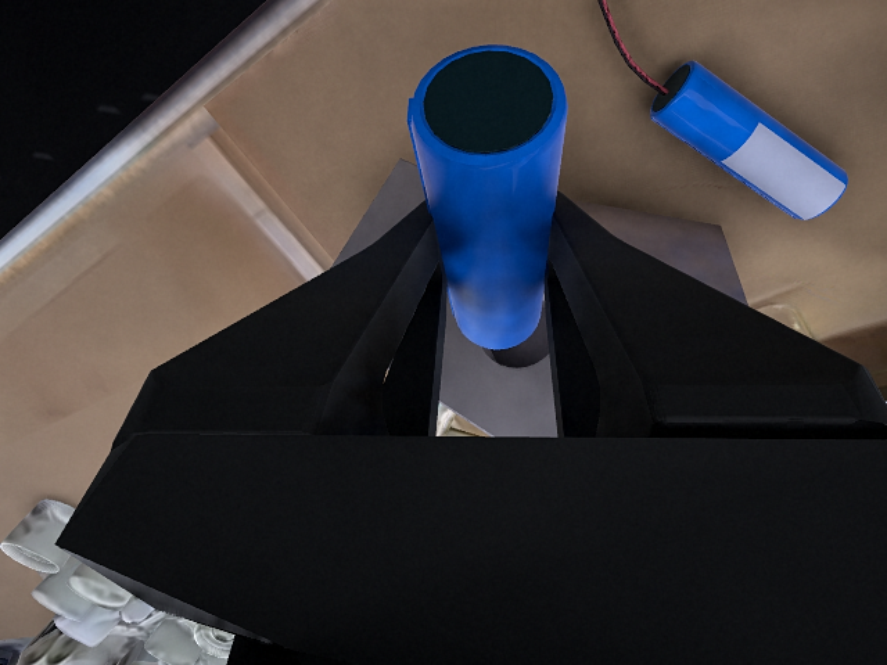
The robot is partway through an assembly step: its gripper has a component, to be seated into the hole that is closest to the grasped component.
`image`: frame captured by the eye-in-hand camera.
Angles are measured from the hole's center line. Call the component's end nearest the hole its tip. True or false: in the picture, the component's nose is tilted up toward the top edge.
False

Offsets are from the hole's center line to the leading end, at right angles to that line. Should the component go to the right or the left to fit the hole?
It should go to the left.

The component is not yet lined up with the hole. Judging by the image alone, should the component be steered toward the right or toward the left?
Toward the left

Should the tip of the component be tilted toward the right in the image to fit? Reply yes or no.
yes

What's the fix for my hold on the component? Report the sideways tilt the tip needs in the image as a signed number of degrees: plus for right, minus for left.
12°

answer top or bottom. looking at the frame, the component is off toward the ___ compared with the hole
bottom
